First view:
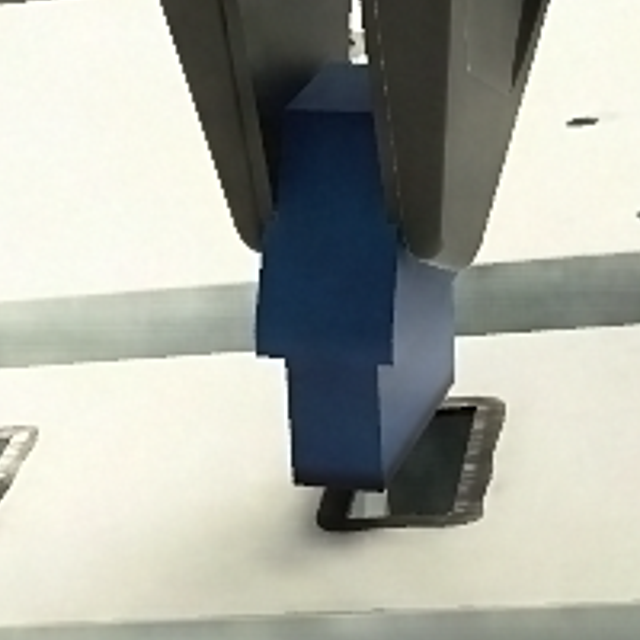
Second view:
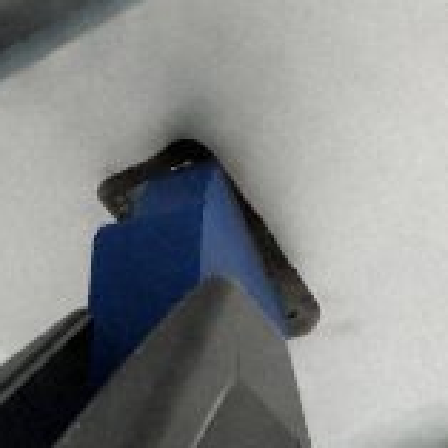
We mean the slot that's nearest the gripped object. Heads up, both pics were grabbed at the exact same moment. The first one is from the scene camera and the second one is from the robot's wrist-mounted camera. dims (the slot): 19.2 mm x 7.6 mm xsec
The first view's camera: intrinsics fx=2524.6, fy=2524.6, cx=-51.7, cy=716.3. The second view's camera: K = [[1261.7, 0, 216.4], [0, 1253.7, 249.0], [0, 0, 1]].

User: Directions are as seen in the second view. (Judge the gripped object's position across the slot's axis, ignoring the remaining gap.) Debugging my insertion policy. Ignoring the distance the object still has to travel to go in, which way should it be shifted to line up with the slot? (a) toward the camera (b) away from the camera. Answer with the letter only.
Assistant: b
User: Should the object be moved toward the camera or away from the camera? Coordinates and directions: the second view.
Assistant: away from the camera
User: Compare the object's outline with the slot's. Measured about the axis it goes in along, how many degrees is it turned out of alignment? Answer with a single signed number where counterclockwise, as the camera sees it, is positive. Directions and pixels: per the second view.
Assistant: -10 degrees
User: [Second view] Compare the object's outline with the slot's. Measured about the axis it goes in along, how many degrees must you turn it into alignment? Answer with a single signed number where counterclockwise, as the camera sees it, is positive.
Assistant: +10 degrees
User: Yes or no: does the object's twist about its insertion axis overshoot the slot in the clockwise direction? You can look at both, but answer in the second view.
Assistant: Yes
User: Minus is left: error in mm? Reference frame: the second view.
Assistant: 0.8 mm
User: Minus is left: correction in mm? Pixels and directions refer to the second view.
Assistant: -0.8 mm
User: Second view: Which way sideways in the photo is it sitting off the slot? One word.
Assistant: right
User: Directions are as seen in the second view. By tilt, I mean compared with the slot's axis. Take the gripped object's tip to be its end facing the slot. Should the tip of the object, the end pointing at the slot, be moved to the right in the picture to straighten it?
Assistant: No
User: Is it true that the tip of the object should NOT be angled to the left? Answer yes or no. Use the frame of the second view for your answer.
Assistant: no
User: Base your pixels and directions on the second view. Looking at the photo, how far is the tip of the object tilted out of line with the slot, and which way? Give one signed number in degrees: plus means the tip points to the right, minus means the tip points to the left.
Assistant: 4°
